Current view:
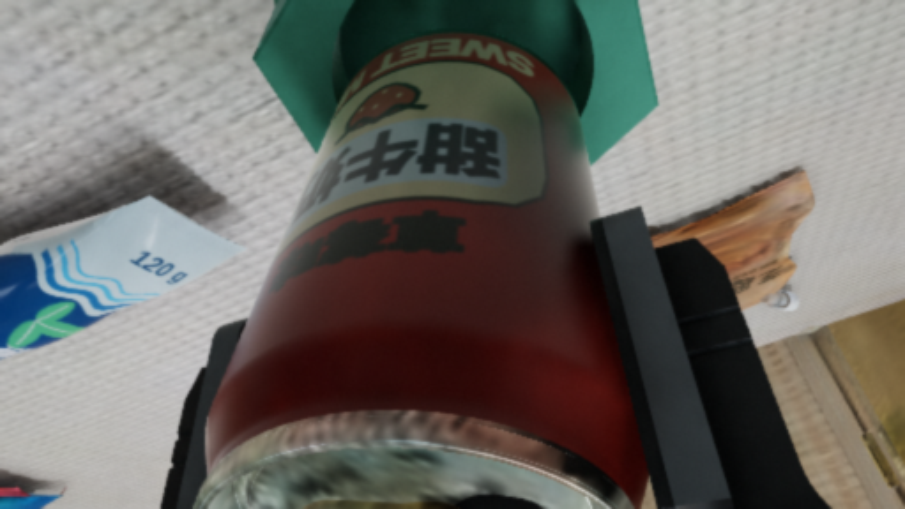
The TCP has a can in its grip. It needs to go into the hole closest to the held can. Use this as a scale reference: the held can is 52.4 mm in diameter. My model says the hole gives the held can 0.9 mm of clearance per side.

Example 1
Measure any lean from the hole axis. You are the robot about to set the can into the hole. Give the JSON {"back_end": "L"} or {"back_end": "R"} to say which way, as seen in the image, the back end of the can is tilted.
{"back_end": "L"}
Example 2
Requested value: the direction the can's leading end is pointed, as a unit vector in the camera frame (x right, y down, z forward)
[0.06, -0.64, 0.76]
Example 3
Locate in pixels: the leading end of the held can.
[457, 148]
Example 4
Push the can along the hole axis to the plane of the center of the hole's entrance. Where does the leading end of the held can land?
[456, 130]
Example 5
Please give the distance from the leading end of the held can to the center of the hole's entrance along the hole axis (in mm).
7.0 mm
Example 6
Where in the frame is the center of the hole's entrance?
[463, 84]
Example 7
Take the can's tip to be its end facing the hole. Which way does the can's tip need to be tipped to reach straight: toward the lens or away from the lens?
Toward the lens, by 4°.
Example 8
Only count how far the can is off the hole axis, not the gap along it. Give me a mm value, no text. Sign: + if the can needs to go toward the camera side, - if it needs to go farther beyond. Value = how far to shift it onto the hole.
11.3
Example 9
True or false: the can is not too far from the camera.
False
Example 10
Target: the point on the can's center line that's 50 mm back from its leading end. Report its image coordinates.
[441, 317]
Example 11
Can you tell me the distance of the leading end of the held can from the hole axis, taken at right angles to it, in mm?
11.4 mm
